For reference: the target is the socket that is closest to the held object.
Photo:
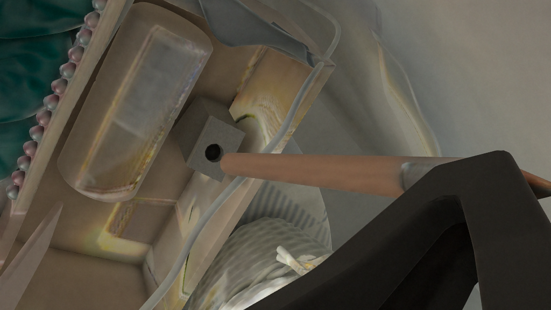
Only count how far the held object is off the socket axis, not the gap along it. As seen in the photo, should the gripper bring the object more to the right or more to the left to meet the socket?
It should bring it more to the right.

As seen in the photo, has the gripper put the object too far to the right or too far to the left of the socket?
It has put it too far to the left.

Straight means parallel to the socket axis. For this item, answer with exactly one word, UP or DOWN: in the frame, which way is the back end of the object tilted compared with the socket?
UP

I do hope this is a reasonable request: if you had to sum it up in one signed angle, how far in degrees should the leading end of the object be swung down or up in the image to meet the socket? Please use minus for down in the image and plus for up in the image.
+2.9°

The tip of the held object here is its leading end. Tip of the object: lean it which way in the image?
Right

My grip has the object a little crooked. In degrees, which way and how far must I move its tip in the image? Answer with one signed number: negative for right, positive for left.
-9.9°

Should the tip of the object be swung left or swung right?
It should be swung right.
